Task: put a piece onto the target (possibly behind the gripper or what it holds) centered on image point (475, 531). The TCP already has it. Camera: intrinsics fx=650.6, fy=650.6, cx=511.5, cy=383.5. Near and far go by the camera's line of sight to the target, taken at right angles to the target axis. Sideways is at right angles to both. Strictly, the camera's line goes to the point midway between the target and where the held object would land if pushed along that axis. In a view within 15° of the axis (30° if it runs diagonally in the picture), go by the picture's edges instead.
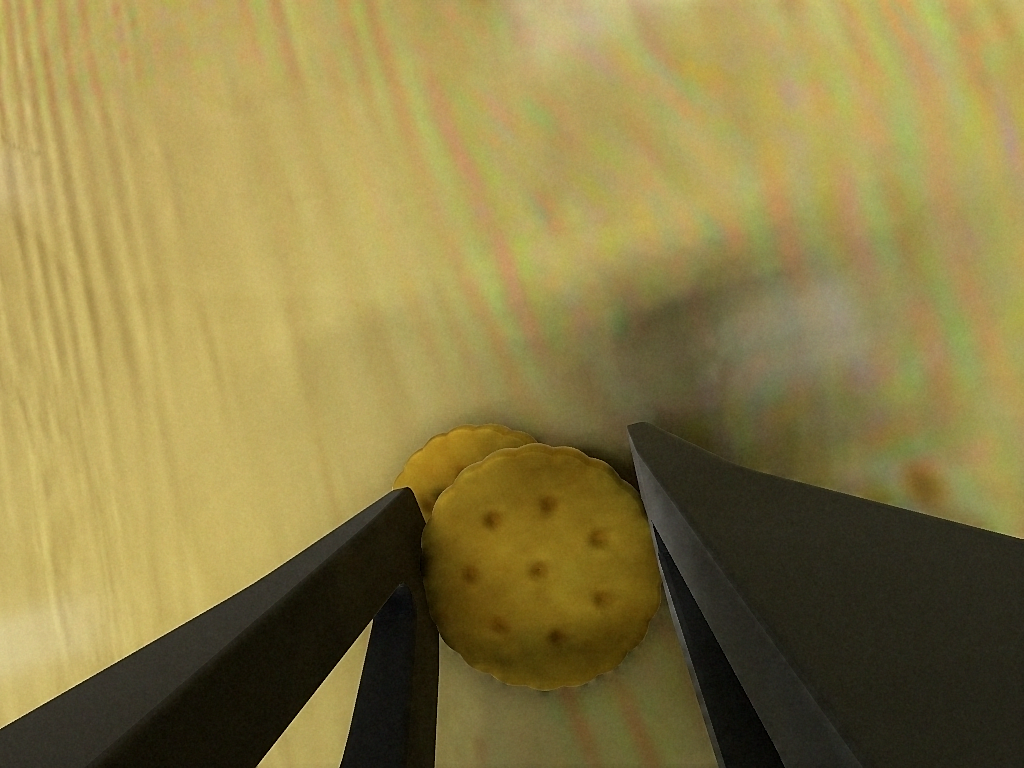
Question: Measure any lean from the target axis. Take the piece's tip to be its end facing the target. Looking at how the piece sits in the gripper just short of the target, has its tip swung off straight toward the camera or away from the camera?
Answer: Its tip has swung 10° away from the camera.
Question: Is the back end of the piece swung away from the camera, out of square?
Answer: No
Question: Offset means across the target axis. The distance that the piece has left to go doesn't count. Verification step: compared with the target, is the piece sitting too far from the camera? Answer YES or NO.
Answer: NO
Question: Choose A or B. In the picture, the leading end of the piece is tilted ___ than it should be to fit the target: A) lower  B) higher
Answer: B
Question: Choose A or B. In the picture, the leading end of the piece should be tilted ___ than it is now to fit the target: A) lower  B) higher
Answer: A
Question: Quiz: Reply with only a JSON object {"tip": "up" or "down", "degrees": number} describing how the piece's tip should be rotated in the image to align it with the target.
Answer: {"tip": "down", "degrees": 11}
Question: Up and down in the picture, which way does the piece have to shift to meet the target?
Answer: Up
